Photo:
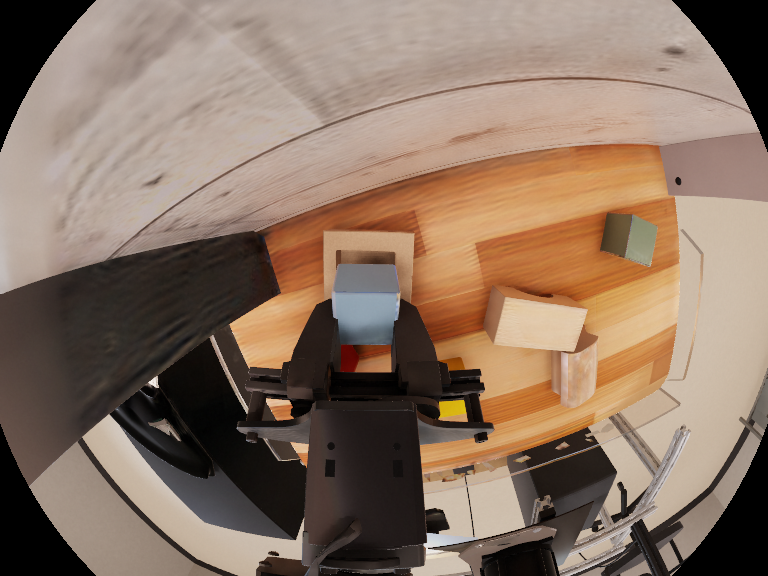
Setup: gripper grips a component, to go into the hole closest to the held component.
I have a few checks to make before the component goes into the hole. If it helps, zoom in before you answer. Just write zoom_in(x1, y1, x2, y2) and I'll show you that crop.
zoom_in(310, 230, 430, 350)
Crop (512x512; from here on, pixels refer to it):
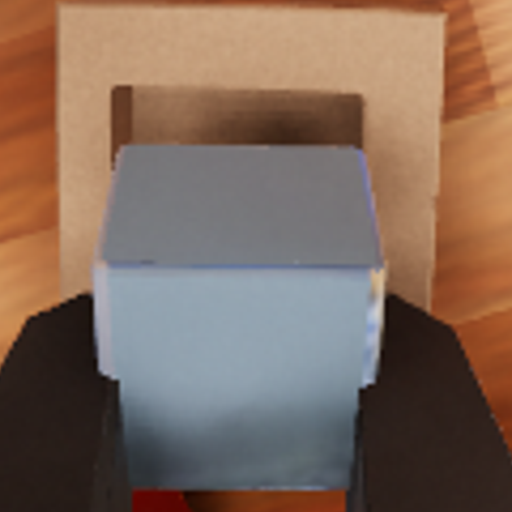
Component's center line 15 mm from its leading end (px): [239, 314]
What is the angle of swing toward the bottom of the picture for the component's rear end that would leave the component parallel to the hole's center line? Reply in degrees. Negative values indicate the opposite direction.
-15
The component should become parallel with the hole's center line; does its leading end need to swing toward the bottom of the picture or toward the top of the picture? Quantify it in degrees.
15 degrees down
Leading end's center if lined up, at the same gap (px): [214, 241]
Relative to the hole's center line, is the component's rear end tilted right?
Yes
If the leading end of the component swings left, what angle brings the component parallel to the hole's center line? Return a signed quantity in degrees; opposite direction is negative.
-8
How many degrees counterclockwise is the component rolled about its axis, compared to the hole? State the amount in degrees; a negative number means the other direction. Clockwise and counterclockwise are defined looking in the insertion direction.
-1
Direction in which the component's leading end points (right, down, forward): [-0.05, -0.50, 0.87]
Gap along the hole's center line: 15.0 mm
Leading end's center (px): [240, 249]
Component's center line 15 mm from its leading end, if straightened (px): [220, 283]
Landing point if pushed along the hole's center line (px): [257, 220]
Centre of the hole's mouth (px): [233, 213]
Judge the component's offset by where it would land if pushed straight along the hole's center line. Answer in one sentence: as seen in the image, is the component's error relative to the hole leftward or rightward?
Its error is rightward.
